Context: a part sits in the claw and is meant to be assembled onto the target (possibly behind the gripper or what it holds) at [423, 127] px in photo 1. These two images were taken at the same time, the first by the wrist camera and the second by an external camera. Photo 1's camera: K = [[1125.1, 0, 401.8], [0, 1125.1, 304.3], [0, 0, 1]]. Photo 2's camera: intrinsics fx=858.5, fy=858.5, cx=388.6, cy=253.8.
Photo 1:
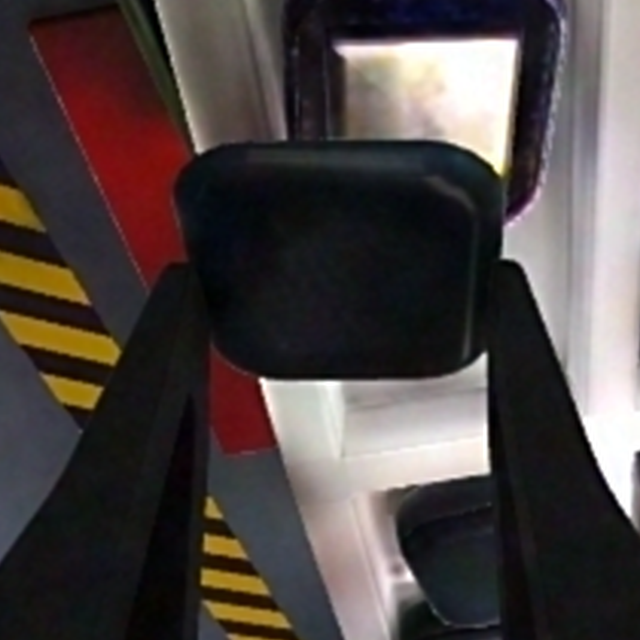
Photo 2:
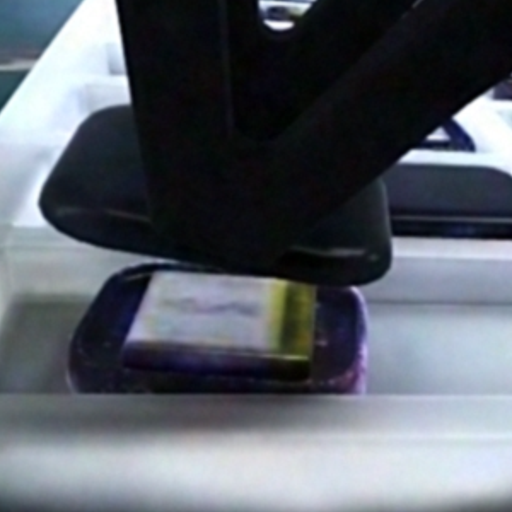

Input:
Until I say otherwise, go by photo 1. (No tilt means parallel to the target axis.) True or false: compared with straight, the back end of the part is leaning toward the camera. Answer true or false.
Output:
false

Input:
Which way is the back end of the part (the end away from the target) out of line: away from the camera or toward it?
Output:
Away from the camera

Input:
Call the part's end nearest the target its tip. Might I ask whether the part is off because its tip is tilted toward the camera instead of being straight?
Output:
Yes

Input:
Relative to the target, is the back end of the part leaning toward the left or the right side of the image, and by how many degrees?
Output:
Toward the left side, 7 degrees

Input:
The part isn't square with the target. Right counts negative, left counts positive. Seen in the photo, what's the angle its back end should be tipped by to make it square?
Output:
-7°

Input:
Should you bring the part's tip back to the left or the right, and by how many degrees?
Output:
The left, 7°

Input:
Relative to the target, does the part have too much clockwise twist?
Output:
No.

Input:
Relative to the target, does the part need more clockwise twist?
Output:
Yes.

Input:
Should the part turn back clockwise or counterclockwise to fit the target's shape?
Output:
clockwise

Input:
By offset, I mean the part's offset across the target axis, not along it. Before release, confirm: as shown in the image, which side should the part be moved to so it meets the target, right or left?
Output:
Right

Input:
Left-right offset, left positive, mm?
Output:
13.1 mm
